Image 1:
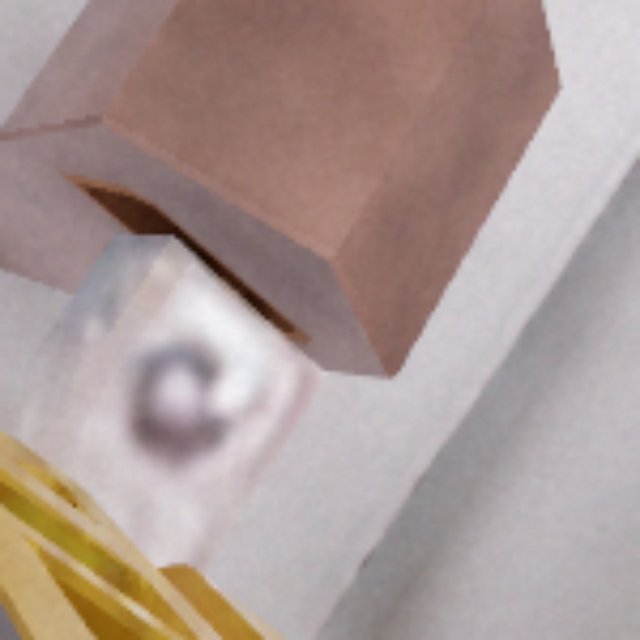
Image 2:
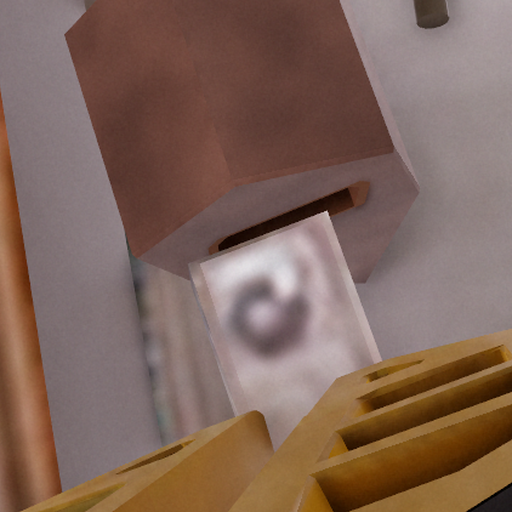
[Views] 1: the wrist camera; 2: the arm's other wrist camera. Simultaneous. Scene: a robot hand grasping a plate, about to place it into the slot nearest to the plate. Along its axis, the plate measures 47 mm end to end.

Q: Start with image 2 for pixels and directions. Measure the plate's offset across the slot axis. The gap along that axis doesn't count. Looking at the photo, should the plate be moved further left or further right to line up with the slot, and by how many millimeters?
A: Further right, 4 mm
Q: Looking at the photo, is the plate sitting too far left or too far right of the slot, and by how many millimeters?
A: Too far left, 4 mm
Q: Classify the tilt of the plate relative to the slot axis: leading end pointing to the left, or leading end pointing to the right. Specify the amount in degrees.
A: Left, 0.7 deg
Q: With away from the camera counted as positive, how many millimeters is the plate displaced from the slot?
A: -11 mm
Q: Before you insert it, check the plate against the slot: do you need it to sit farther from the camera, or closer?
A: Farther
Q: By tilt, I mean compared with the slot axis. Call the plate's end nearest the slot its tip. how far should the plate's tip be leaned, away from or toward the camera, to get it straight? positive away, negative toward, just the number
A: +2.2°
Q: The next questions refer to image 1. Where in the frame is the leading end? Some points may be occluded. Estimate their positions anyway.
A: (233, 296)
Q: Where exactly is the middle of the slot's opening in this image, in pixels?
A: (189, 259)
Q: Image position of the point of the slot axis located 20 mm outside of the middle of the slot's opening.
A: (42, 492)
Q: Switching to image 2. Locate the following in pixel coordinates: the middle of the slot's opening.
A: (285, 224)
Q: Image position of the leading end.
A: (252, 241)
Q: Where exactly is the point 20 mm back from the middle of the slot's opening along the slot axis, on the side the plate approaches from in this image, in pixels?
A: (344, 394)
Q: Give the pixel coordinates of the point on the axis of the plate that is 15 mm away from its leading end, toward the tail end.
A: (302, 383)
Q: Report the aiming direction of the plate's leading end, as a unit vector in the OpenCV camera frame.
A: [-0.34, -0.93, 0.16]
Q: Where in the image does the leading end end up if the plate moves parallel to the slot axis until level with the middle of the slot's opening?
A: (240, 205)
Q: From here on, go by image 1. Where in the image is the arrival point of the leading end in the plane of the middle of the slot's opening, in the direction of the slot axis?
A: (263, 247)
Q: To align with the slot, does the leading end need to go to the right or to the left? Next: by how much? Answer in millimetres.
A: Left, 4 mm
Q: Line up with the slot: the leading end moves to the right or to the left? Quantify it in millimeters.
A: Left, 4 mm
